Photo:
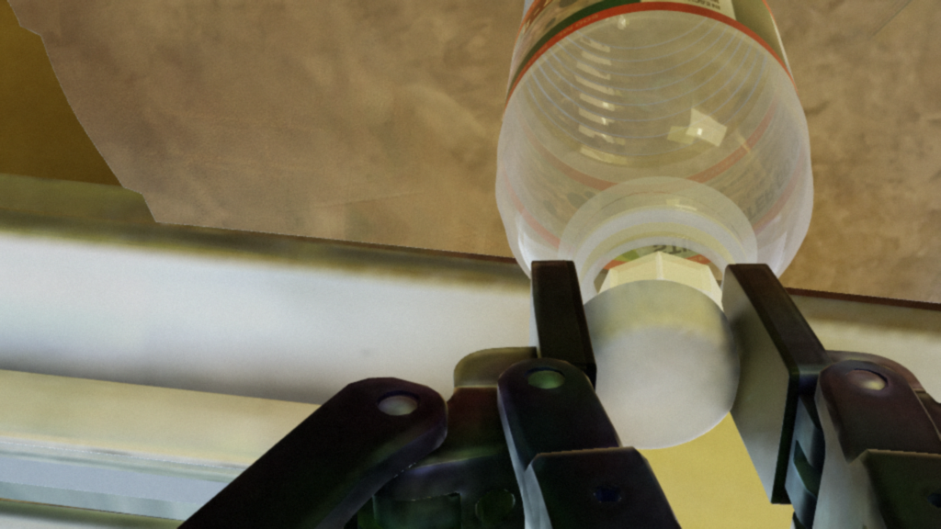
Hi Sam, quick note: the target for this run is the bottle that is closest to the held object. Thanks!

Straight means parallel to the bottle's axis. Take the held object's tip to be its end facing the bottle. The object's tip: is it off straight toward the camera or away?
Away, by 2.2°.
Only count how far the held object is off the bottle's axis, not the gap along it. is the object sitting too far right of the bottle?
no
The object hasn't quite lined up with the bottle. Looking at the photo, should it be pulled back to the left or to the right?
It should be pulled back to the right.
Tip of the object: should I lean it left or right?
Right.
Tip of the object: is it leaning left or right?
Left.
